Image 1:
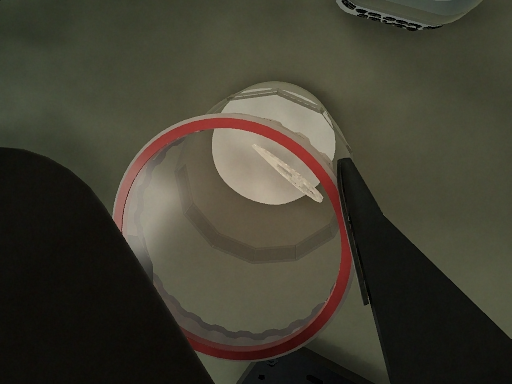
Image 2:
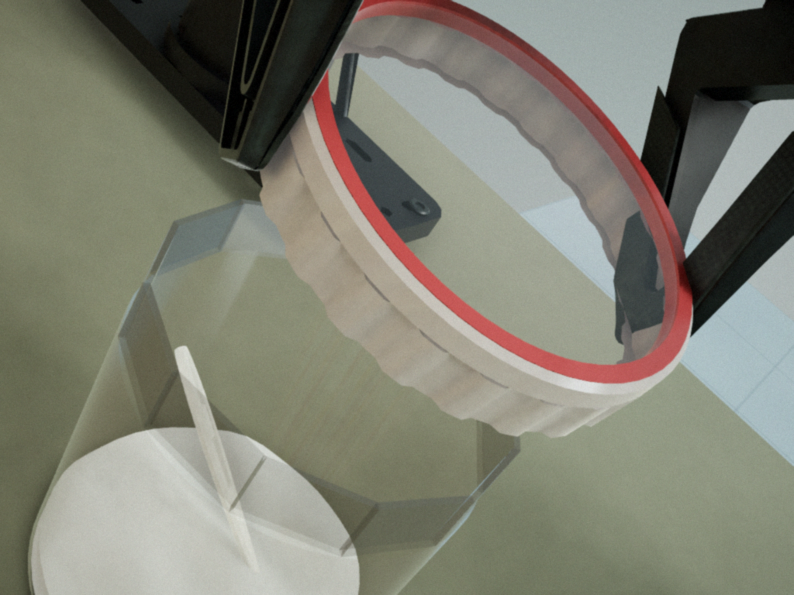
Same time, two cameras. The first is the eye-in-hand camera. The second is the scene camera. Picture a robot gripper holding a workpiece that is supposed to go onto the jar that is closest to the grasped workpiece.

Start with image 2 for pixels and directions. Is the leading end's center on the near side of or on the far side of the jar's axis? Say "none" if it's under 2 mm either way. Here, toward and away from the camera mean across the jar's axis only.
Far side

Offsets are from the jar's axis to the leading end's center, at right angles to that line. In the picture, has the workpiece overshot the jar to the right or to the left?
It has overshot to the right.

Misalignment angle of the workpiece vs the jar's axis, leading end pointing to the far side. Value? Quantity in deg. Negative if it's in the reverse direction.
9

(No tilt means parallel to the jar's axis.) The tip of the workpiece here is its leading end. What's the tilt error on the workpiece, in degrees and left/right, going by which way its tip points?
10° left
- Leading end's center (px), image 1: x=237, y=232
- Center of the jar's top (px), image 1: x=263, y=184
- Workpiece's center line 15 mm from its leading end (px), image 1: x=224, y=243
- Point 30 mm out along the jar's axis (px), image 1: x=256, y=211
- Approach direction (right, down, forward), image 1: [0.10, -0.33, 0.94]
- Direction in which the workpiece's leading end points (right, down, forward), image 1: [0.25, -0.16, 0.96]
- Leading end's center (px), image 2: x=463, y=222
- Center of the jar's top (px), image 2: x=347, y=336
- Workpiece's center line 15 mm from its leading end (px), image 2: x=515, y=172
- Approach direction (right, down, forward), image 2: [-0.47, 0.70, 0.53]
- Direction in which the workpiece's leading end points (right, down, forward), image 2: [-0.56, 0.52, 0.65]
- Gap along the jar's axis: 29 mm
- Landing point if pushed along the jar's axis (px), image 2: x=389, y=328
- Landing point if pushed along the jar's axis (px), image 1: x=246, y=204

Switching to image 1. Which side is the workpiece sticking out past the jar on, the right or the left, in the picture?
left

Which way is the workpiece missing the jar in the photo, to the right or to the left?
It's missing it to the left.
